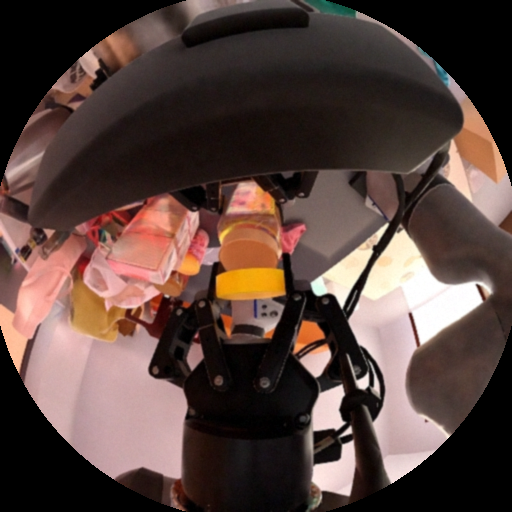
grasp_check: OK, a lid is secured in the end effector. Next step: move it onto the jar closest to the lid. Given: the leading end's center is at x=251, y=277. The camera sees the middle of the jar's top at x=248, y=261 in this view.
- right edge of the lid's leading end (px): x=286, y=275
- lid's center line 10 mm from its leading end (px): x=252, y=289
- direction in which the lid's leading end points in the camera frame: [-0.07, -0.95, 0.31]
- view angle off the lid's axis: 78°
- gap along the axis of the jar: 17 mm
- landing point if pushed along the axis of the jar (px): x=253, y=261
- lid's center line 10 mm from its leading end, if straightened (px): x=250, y=287
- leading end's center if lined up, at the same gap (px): x=246, y=277
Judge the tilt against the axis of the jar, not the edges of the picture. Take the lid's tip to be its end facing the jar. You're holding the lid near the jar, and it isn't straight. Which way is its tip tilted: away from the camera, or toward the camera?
toward
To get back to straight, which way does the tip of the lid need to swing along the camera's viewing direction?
Away from the camera
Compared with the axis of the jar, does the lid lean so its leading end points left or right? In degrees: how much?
10° left
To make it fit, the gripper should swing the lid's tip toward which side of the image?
Right
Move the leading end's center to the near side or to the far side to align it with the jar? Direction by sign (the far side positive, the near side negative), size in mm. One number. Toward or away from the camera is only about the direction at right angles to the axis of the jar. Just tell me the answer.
1
